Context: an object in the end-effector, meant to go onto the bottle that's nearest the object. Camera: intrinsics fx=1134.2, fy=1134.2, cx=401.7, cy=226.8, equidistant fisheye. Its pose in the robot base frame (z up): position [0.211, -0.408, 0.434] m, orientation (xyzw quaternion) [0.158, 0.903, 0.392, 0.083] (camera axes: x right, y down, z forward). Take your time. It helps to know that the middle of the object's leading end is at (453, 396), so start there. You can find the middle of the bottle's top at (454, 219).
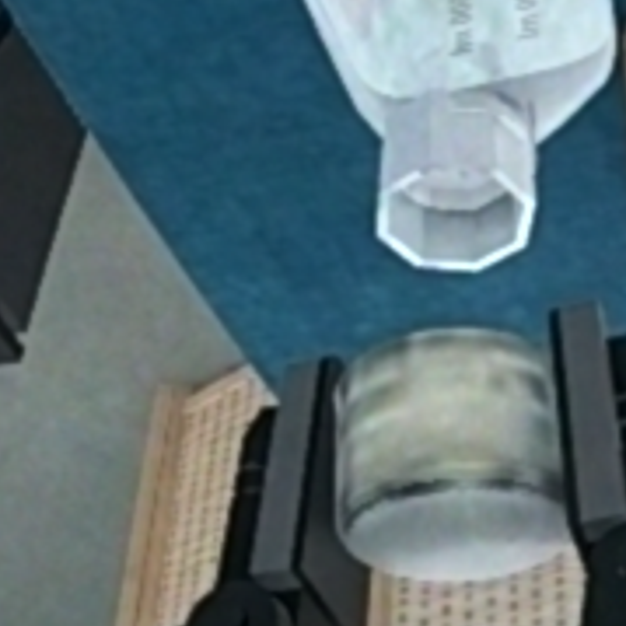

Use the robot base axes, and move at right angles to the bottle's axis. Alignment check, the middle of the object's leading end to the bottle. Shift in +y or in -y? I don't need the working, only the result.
+y

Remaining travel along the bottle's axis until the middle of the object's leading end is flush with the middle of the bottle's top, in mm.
38.9 mm

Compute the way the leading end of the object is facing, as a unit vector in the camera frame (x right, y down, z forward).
[-0.02, -0.76, 0.65]

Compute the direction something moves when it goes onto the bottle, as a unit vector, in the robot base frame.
[0.00, 0.00, -1.00]

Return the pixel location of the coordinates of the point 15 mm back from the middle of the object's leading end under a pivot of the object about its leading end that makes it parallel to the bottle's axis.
(453, 492)

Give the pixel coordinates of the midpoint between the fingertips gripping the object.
(459, 408)

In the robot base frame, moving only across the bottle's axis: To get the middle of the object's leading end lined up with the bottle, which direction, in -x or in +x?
+x

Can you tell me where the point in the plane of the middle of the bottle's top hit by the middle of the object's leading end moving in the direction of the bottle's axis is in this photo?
(453, 191)

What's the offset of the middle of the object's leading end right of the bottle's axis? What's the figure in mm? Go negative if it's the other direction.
-0.2

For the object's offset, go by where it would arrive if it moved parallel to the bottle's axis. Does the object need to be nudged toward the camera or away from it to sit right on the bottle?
Away from it

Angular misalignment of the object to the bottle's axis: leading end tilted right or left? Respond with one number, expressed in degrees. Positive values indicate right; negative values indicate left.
-3

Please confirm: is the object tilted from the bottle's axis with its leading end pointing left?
yes
